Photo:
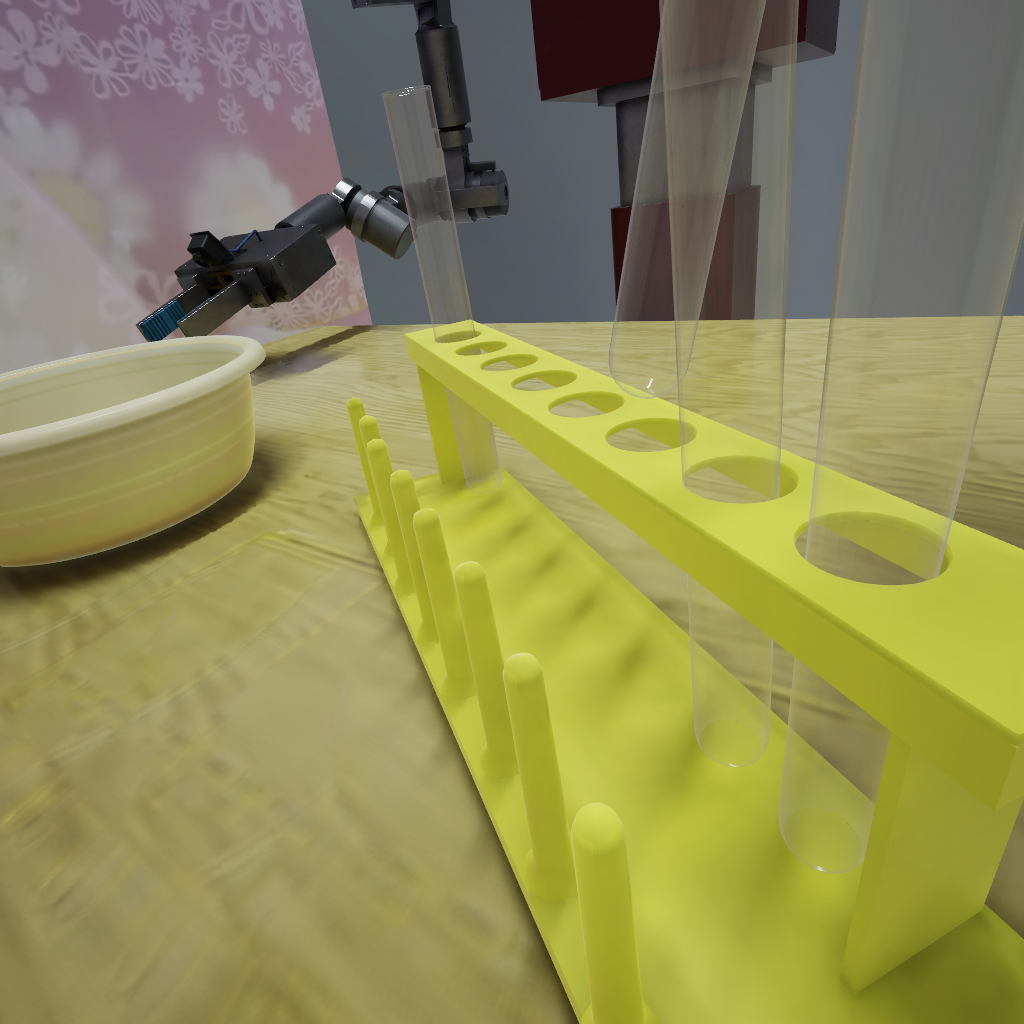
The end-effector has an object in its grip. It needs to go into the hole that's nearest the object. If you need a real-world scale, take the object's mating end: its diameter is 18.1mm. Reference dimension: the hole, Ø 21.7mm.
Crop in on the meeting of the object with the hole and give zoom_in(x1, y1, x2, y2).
zoom_in(490, 210, 830, 550)
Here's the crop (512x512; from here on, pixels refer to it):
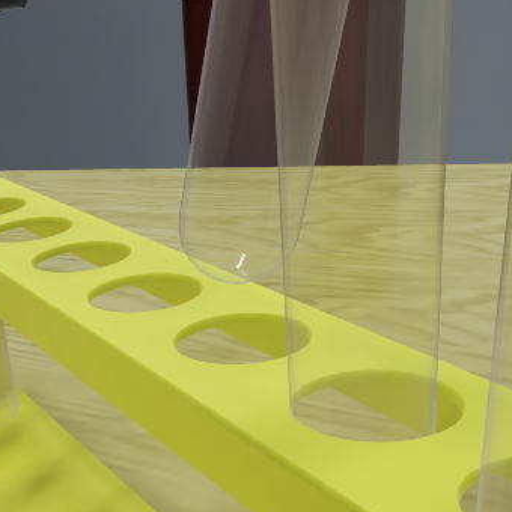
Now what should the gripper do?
Swing the object's top 12° left and 6° toward the camera, pivoting on its leading end. Shift the object 2 mm right and 1 mm away from the camera. Then push it straight in.
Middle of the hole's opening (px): (241, 337)
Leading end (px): (228, 282)
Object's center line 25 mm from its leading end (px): (259, 114)
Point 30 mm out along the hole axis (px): (235, 149)
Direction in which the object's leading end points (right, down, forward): [-0.10, 0.91, 0.41]
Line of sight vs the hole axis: 68°
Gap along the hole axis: 10 mm
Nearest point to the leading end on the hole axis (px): (239, 278)
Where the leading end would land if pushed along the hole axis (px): (230, 341)
